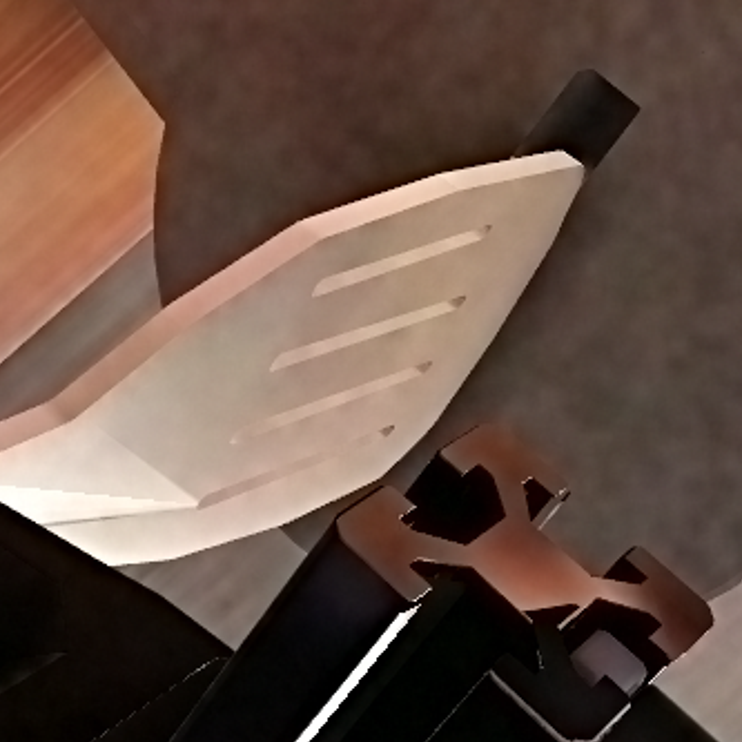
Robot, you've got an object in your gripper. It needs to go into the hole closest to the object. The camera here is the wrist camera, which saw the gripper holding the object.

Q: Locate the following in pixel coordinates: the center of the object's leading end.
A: (497, 311)

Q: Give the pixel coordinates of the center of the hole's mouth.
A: (478, 260)

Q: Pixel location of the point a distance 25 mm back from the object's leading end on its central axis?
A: (342, 362)

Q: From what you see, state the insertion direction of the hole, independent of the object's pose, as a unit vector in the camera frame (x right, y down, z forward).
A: [0.68, -0.25, 0.69]

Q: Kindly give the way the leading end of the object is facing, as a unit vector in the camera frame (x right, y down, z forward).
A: [0.70, -0.22, 0.68]

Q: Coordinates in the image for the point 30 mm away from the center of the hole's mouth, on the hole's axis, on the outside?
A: (296, 324)

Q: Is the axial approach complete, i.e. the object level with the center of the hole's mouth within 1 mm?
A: yes

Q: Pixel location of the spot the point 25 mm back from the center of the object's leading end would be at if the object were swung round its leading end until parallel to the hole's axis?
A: (350, 368)

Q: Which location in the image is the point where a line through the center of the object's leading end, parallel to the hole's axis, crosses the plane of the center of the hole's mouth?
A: (500, 309)

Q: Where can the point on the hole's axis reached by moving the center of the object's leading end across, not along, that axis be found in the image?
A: (475, 261)

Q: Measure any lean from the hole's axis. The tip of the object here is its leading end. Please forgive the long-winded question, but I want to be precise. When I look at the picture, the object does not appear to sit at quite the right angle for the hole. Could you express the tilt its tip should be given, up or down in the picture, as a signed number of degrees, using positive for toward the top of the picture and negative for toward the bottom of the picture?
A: +2°

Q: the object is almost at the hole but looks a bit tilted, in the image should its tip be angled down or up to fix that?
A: its tip should be angled up.

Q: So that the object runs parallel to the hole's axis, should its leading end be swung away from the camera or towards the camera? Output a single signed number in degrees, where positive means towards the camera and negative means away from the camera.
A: -1

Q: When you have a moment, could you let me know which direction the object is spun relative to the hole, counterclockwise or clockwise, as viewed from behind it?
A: Counterclockwise

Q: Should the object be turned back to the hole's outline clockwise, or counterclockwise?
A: clockwise

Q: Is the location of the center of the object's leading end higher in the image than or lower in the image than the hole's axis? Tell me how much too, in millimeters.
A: lower, 5 mm
